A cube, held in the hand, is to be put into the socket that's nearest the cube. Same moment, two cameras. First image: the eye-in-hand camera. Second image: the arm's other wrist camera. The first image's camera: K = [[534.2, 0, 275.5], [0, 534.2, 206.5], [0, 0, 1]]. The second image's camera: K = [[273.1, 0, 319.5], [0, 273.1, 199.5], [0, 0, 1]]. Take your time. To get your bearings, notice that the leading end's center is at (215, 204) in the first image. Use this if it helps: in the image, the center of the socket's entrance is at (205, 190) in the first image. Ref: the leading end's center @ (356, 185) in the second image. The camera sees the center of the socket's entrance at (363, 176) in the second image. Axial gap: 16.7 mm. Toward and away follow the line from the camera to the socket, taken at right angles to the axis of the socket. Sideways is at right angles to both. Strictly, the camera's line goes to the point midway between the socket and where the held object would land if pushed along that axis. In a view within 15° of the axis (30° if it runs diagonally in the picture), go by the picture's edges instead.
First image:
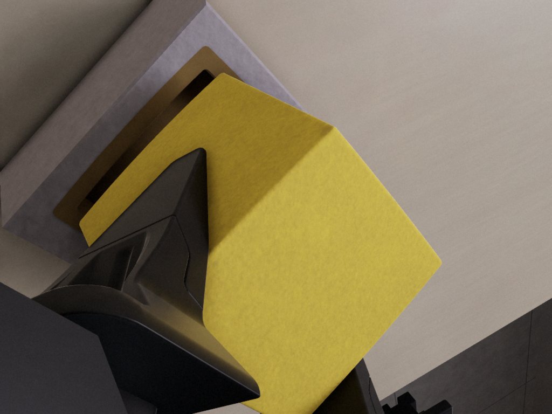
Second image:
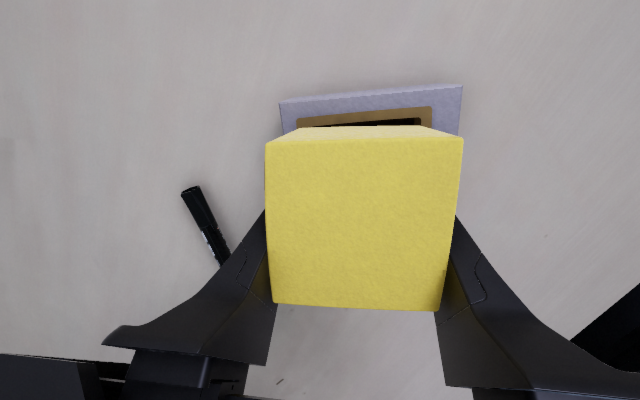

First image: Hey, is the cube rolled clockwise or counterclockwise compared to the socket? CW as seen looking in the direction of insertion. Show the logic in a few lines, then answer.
Across its leading end, its midline runs from (150, 275) to (280, 135)
Matched to the socket, that would run from (154, 277) to (276, 131)
So it's rolled about 3° clockwise
Answer: Clockwise
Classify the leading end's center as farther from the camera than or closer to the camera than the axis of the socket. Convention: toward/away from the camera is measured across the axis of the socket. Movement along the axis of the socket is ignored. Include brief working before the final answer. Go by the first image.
The first image: leading end at (215, 204), socket at (205, 190)
The second image: leading end at (356, 185), socket at (363, 176)
Let g be the gap along the axis, d the offset away from the first image's camera, and s the offset to the right in the first image
s ≈ -0.1 mm
In the first image it looks 5.5 mm out along the axis: 0.53 g + 0.85 d = 5.5
In the second image it looks -3.9 mm across the axis (right is positive): 0.96 d + 0.29 s = -3.9
Solving: g = 16.8 mm, d = -4.0 mm
Answer: Closer
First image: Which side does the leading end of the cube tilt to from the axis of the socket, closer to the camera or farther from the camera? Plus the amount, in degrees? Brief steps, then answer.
Leading end at (215, 204)
50 mm back along its center line: (294, 281)
If it were straight, that would be at (283, 295)
The difference has a component of 4.1 px closer to the camera
At about 2.84 px/mm, that's 4.1 / 2.84 = 1.4 mm
Its tail end leans asin(1.4 / 50) = 2° that way, so its leading end points farther from the camera
Answer: Farther, 2 deg
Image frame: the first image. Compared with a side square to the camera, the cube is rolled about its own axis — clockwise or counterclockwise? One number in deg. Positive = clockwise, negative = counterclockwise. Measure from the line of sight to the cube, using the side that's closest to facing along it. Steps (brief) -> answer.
Across its leading end, its midline runs from (150, 275) to (280, 135)
Square to the camera, that would run from (147, 273) to (282, 138)
So it's rolled about 3° counterclockwise
Answer: -3
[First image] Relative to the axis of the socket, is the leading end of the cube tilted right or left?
Left
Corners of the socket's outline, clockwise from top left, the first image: (203, 63), (316, 175), (207, 291), (72, 209)
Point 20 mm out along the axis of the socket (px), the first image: (225, 217)
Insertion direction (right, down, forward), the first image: [-0.42, -0.45, 0.78]
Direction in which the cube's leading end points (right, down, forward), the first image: [-0.48, -0.38, 0.79]
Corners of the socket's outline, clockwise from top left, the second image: (303, 126), (422, 116), (416, 221), (315, 224)
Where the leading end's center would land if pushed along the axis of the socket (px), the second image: (356, 175)
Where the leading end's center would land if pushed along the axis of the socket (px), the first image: (199, 182)
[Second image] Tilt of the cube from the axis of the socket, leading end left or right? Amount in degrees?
0 deg
